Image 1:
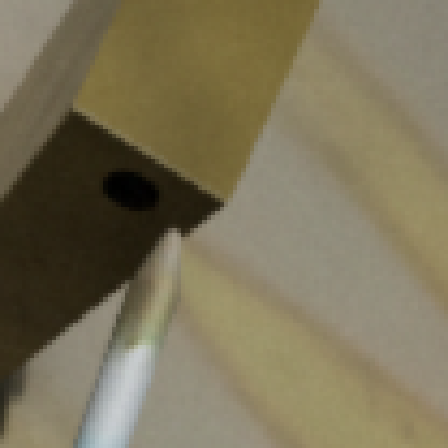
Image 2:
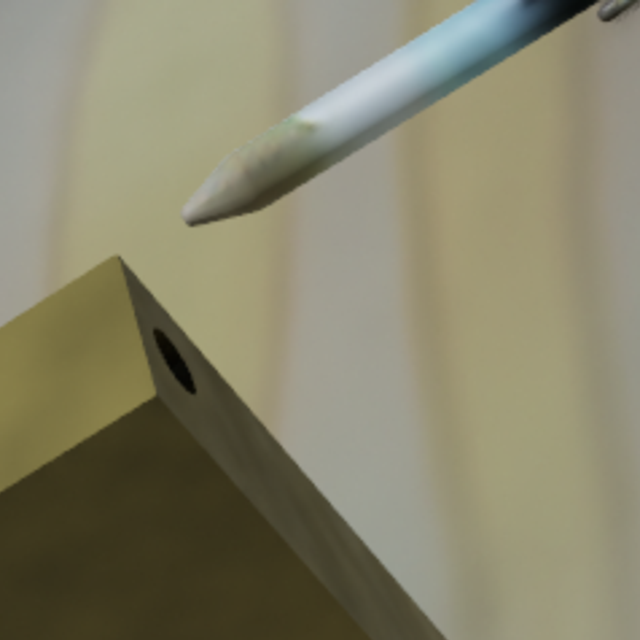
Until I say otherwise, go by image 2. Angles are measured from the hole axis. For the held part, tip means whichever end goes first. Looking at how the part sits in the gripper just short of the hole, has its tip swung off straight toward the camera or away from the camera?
Its tip has swung 12° toward the camera.

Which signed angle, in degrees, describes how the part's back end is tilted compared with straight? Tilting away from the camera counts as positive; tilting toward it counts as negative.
+12°

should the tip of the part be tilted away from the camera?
yes

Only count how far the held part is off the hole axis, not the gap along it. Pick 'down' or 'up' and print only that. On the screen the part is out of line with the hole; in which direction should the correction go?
down

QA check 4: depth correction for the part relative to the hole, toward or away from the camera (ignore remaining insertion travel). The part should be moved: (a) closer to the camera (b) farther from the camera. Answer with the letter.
b

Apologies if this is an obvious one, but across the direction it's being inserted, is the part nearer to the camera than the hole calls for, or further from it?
nearer
